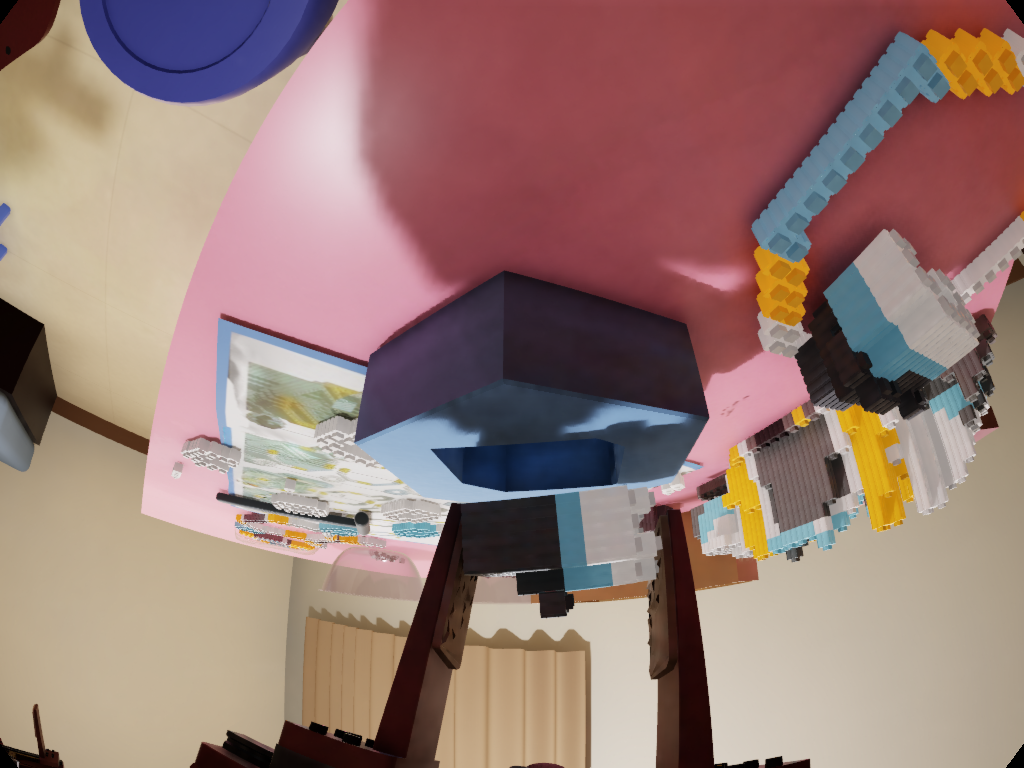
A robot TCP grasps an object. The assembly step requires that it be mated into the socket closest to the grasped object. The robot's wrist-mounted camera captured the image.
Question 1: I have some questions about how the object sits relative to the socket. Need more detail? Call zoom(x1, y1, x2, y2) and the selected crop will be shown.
zoom(330, 320, 720, 710)
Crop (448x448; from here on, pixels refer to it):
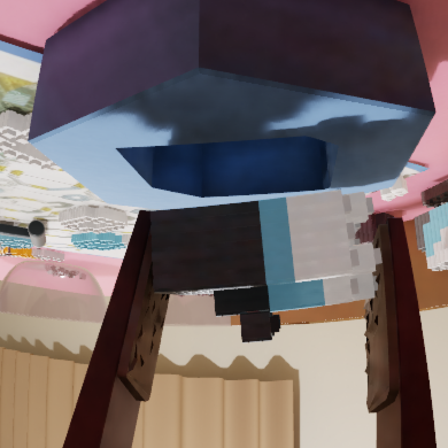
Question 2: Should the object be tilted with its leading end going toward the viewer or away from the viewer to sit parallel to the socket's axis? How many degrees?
3.2° away
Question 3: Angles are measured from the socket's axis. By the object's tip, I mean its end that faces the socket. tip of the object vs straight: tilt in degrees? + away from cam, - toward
-3.2°
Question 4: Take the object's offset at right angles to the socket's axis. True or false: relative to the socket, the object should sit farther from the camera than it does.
False
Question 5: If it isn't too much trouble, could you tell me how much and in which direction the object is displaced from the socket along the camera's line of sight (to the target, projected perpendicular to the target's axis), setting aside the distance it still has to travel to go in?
2.1 mm away from the camera
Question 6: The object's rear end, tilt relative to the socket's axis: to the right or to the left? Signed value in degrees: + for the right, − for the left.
+3.5
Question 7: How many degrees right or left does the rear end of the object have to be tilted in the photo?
3.5° left.
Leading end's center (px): [267, 215]
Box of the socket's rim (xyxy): [115, 136, 337, 197]
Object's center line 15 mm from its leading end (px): [273, 276]
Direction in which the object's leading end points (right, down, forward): [-0.07, -0.89, 0.45]
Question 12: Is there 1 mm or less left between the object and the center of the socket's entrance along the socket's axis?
No
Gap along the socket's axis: 10.5 mm
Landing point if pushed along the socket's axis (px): [265, 174]
